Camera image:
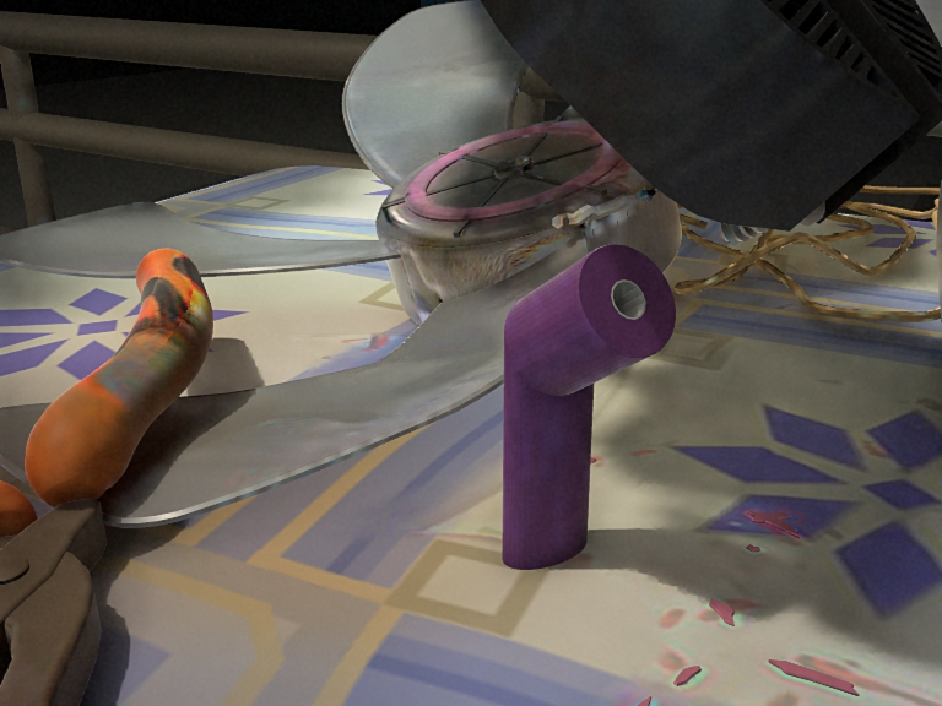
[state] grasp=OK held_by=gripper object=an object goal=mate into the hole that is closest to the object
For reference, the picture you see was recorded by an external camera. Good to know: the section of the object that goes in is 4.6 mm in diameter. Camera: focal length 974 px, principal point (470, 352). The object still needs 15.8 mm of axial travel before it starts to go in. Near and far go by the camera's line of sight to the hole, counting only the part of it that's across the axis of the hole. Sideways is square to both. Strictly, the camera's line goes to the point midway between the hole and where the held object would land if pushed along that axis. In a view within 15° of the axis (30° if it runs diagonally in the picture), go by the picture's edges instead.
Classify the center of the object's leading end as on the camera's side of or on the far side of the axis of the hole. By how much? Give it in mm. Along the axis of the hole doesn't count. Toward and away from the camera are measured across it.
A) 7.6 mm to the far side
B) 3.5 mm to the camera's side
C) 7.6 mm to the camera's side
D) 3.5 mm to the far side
A

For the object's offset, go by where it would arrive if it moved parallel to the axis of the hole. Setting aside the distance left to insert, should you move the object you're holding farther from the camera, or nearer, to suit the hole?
Nearer

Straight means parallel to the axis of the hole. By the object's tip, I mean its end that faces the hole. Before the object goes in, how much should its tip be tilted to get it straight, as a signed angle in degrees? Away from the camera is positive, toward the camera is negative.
+10.7°

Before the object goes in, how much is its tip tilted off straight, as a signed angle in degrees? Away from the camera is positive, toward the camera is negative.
-10.7°
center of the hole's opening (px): (628, 299)
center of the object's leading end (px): (720, 236)
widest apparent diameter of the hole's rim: 38 px
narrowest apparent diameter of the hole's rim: 28 px
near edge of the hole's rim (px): (616, 306)
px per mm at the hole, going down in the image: 6.3
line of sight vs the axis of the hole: 42.7°
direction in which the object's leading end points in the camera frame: [-0.62, 0.31, 0.72]
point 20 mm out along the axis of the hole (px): (713, 251)
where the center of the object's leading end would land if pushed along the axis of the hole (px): (654, 275)
